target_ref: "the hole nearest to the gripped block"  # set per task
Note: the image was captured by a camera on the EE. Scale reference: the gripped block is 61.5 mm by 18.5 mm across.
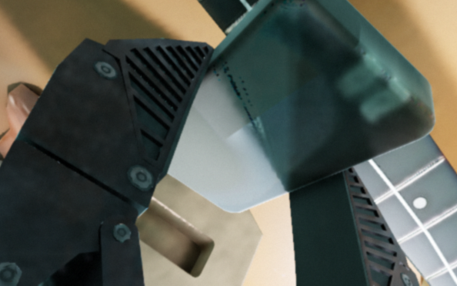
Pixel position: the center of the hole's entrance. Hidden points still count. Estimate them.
[158, 226]

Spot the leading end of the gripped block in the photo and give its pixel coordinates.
[189, 170]

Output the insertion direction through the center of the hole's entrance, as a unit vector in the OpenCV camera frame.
[-0.44, 0.44, 0.78]

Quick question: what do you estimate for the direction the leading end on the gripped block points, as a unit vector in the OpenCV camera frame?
[-0.55, 0.41, 0.73]

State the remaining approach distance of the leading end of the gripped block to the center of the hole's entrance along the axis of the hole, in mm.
35.9 mm

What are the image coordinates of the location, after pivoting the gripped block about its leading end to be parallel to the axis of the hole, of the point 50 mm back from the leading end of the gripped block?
[238, 124]

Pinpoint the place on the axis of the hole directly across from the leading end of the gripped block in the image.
[182, 208]

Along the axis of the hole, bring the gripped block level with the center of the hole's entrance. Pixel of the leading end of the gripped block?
[166, 192]

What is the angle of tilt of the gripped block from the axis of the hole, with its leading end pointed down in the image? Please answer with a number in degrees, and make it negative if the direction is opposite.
0

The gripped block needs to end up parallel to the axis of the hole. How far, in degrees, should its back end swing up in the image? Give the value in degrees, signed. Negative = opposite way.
0

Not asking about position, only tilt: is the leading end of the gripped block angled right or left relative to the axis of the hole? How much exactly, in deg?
left, 7 degrees

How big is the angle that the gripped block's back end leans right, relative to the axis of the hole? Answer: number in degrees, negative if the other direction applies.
7

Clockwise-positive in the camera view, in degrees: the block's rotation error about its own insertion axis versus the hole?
-7°

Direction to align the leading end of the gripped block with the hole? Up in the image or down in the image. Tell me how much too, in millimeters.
down, 19.2 mm

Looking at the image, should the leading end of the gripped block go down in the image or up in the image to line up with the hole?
down
